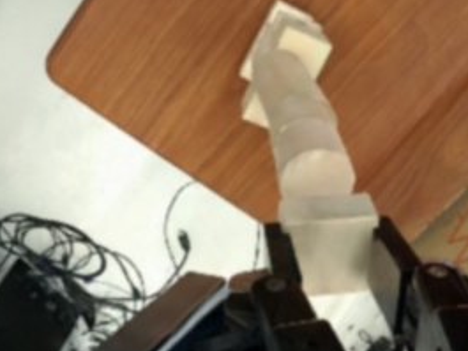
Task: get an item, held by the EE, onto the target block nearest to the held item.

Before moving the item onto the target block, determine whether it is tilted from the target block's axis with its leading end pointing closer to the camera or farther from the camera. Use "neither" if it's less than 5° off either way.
neither
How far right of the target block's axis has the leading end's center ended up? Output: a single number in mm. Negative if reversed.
-3
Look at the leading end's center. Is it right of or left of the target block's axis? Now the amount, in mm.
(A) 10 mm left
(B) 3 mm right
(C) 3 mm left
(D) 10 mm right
C
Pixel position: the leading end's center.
(322, 233)
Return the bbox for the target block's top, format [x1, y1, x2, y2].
[279, 148, 354, 215]
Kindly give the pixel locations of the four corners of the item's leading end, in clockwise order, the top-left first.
(277, 197), (368, 191), (362, 264), (278, 271)
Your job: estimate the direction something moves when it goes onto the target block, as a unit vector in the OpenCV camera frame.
[-0.07, -0.49, 0.87]
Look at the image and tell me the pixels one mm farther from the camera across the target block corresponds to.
2.3
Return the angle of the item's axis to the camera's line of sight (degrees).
37°
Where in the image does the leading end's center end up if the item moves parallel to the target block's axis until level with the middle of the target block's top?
(311, 190)
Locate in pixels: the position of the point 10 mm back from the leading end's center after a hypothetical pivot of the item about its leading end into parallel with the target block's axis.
(326, 250)
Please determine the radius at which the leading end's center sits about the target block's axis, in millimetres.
4 mm
